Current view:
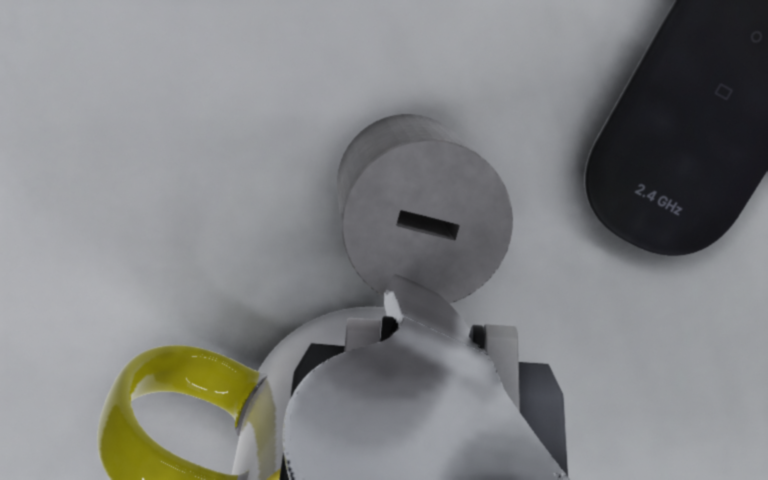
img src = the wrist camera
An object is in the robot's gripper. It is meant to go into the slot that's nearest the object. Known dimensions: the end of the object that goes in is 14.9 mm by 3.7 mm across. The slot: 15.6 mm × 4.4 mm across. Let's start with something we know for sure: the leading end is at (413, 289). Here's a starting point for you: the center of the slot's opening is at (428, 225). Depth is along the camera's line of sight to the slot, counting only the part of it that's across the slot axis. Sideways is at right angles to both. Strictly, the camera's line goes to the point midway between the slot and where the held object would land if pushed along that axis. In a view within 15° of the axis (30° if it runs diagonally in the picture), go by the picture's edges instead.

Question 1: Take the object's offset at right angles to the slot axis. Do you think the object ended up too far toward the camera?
No

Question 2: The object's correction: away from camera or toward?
Toward the camera.

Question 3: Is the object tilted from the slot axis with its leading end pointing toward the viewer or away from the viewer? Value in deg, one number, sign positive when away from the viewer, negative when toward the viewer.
14

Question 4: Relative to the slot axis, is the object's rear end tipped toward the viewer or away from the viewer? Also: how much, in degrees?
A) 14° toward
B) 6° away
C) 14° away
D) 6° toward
A
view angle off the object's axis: 4°

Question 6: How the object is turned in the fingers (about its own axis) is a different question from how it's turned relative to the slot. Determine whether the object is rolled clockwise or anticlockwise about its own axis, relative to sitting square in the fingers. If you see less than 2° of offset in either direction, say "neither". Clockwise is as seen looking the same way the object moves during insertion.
clockwise
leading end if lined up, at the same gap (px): (428, 226)

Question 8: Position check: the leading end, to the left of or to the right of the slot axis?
left

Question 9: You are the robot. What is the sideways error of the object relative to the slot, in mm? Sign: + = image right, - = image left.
-9.5 mm
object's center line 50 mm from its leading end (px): (420, 305)
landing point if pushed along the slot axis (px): (413, 287)

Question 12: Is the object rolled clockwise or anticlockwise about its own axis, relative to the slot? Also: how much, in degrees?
clockwise, 10°

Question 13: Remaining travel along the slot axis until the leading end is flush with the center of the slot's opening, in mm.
Hard to tell from nearly end-on: probably 0 to 7 mm. A look from the side would help.
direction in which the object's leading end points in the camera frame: [0.01, -0.01, 1.00]
